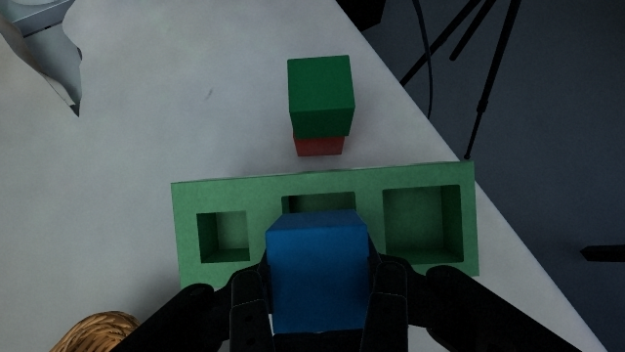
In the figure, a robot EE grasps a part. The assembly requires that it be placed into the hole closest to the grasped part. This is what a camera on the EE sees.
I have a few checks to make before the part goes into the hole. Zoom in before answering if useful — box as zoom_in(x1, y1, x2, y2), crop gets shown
zoom_in(210, 130, 400, 320)
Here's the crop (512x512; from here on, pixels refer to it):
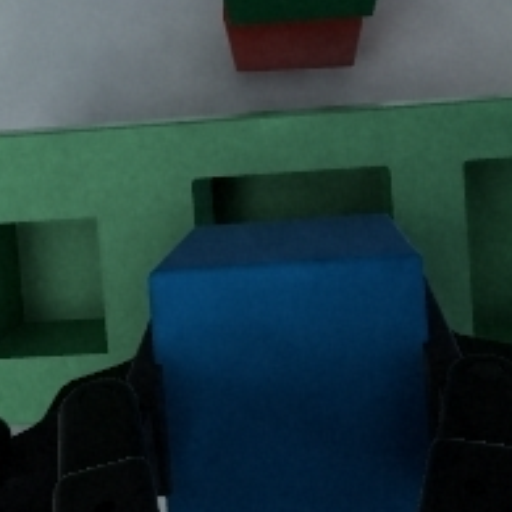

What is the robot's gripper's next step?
Shift the part 1 mm left and 11 mm toward the camera. Then push it straight in.
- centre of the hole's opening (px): (297, 274)
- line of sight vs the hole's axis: 15°
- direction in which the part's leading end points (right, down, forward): [0.04, -0.02, 1.00]
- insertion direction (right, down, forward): [0.06, -0.05, 1.00]
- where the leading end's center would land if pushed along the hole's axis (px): (297, 316)
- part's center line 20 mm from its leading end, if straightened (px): (294, 351)
